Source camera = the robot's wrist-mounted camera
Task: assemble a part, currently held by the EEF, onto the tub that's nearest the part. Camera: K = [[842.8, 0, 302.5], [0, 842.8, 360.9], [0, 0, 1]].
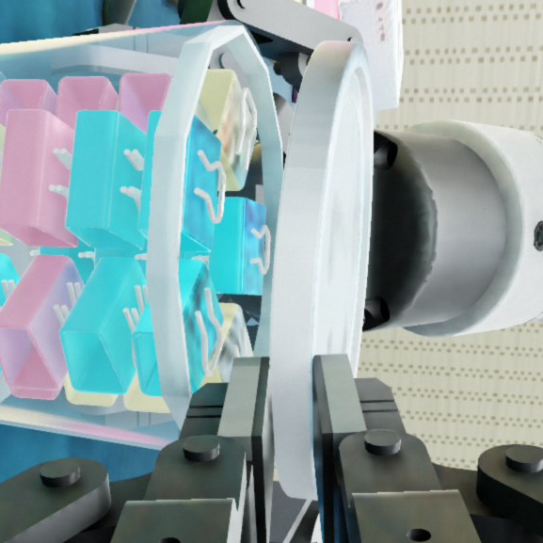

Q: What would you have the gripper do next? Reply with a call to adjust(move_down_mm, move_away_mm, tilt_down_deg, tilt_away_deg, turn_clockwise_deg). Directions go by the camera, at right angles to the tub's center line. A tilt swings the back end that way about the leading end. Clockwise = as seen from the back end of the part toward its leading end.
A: adjust(-5.8, -6.5, -2, -2, 0)
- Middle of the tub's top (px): (245, 248)
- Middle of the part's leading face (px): (315, 275)
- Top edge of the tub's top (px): (251, 32)
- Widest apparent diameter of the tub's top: 427 px
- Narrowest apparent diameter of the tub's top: 110 px
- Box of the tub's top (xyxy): [175, 27, 288, 453]
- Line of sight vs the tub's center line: 75°
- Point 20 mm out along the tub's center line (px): (329, 251)
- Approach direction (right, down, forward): [-0.98, -0.06, 0.18]
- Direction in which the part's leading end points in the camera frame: [-0.98, -0.09, 0.15]
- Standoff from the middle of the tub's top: 15.7 mm
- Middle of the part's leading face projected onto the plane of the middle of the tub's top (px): (251, 273)
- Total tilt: 3°
